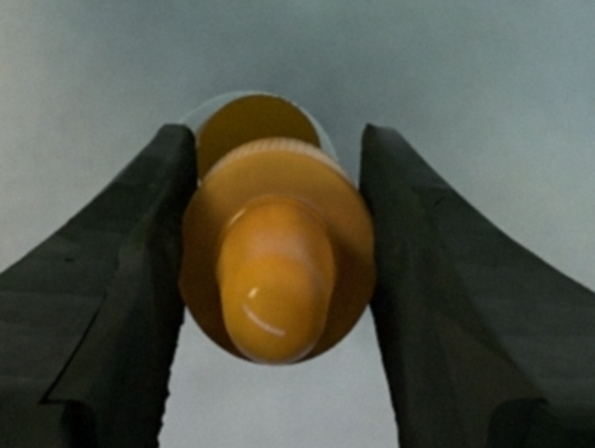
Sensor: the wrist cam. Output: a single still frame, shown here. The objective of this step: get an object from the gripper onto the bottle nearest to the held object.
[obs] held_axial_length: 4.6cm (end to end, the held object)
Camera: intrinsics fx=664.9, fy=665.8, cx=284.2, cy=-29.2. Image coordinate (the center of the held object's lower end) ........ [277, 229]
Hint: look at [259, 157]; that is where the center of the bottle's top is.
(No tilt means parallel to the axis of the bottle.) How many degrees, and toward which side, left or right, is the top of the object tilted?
5 degrees, left
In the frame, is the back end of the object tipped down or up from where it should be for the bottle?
down
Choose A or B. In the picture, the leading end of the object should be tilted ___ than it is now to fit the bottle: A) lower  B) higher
A
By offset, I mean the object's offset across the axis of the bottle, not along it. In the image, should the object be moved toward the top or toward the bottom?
Top
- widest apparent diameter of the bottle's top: 131 px
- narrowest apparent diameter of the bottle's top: 125 px
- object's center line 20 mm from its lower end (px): [276, 258]
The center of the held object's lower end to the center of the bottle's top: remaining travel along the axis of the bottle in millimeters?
Hard to tell when looking along the axis: about 1 to 15 mm. A look from the side would settle it.
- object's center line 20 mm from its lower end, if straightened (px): [288, 225]
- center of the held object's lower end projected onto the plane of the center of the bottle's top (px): [272, 230]
